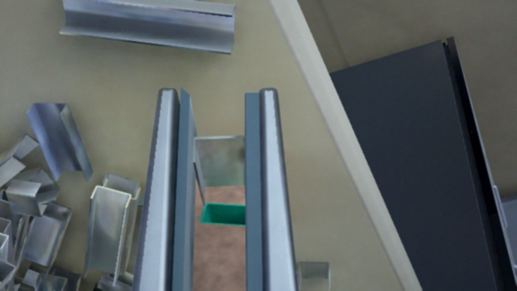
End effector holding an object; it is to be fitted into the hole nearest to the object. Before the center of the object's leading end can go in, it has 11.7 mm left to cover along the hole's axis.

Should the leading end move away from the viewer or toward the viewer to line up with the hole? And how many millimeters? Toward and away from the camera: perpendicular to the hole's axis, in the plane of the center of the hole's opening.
2.9 mm away

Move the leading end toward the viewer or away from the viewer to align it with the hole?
Away

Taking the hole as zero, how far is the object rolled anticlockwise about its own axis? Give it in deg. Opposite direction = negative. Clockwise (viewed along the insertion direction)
9.8

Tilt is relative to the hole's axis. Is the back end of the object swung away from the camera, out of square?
No

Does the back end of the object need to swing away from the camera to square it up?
Yes

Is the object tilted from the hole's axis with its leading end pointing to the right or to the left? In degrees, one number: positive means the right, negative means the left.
-0.3

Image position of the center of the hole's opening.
(227, 214)

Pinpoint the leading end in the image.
(225, 194)

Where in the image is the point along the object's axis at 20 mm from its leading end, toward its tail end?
(222, 170)

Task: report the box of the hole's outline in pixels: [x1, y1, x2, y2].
[202, 203, 251, 225]

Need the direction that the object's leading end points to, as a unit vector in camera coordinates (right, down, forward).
[-0.02, 0.38, 0.93]

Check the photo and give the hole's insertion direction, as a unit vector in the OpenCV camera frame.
[0.05, 0.75, 0.66]

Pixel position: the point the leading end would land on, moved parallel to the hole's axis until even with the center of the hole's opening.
(228, 221)
